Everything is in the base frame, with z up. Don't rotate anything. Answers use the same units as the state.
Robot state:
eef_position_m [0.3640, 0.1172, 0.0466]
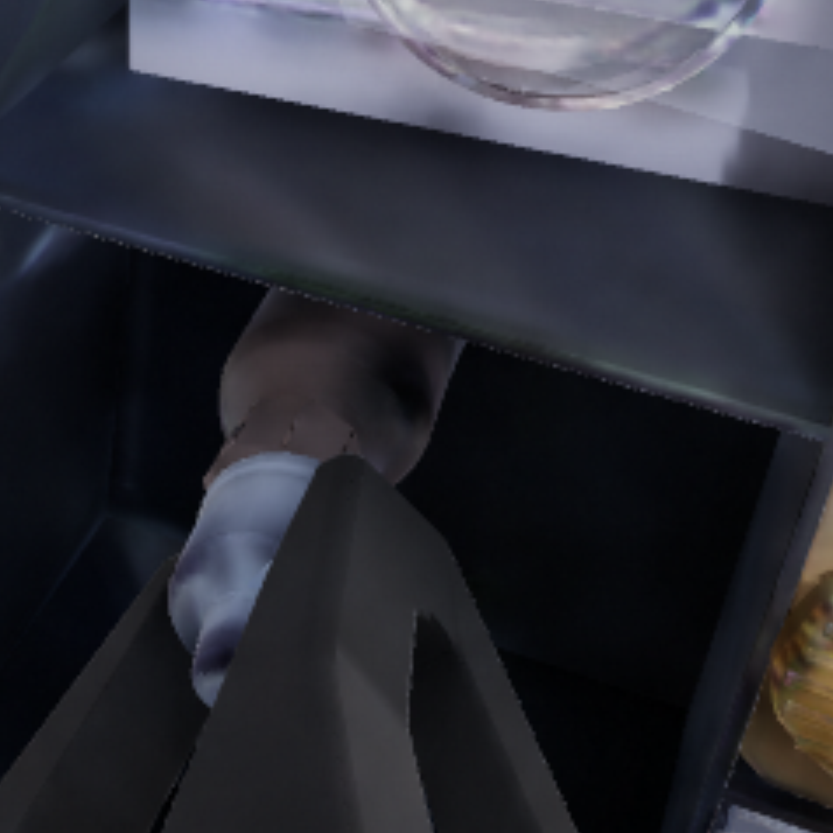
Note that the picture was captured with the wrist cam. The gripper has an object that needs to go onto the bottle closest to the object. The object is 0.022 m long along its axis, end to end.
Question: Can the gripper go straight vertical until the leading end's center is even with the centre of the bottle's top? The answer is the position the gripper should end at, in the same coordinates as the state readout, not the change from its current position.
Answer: [0.3640, 0.1172, 0.0424]
